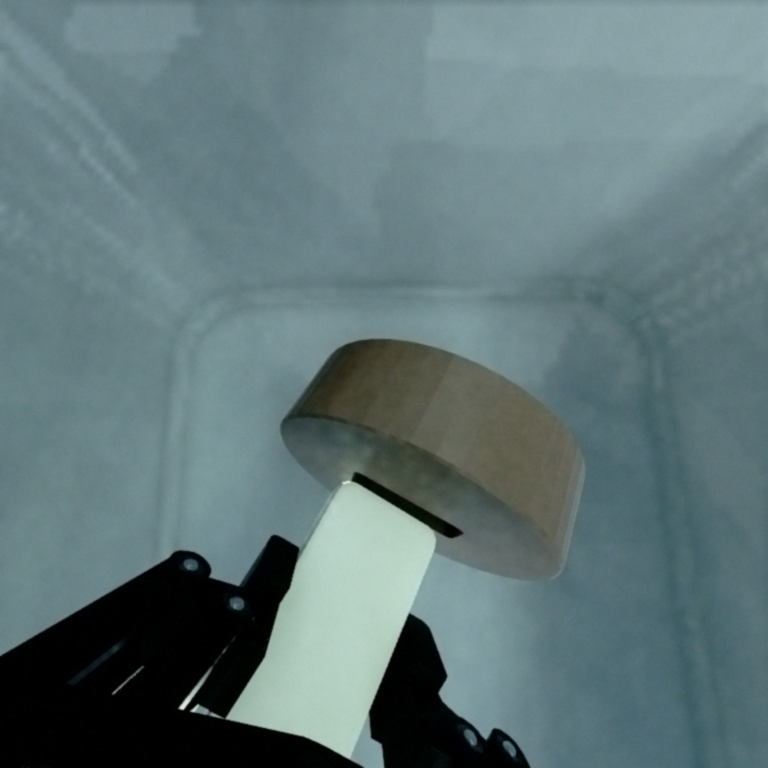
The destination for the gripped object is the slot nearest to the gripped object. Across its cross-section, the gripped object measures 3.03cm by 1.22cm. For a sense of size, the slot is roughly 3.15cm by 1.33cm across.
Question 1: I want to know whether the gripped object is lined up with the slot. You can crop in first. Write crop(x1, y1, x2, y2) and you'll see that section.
crop(180, 348, 600, 768)
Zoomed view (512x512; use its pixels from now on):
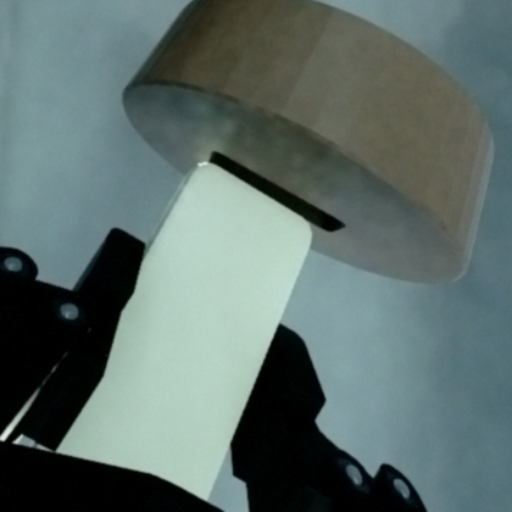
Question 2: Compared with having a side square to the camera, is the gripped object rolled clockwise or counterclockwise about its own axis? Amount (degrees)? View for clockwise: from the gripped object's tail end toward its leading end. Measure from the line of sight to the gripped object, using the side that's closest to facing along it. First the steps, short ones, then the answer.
Across its leading end, its midline runs from [200, 160] to [306, 224]
Square to the camera, that would run from [199, 163] to [310, 223]
So it's rolled about 12° clockwise
Answer: Clockwise, 12°
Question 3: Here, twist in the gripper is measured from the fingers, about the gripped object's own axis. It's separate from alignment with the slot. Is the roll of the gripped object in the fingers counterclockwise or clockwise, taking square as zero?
Counterclockwise
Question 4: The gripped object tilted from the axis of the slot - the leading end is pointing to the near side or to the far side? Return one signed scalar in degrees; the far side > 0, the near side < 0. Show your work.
If it were straight, the gripped object would be seen about 77° from end-on
It's seen about 77° from end-on
Its tail end leans 77 - 77 = 0°
Answer: 0
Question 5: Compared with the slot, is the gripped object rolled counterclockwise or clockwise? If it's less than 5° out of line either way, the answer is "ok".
Clockwise
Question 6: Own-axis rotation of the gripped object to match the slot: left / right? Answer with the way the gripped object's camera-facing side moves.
Left
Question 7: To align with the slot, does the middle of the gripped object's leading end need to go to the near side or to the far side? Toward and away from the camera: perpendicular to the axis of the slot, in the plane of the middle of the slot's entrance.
Near side
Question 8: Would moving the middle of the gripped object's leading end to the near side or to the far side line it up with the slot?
Near side
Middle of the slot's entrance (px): [273, 192]
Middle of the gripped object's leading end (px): [253, 192]
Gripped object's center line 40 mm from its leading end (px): [157, 389]
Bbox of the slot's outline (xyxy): [207, 148, 349, 233]
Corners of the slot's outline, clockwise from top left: [212, 148], [349, 225], [329, 233], [207, 164]
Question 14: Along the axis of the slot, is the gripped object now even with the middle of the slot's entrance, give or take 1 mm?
Yes
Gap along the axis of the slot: 0.8 mm
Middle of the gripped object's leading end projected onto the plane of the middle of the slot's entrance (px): [255, 189]
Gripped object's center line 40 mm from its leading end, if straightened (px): [156, 389]
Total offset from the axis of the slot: 6.2 mm
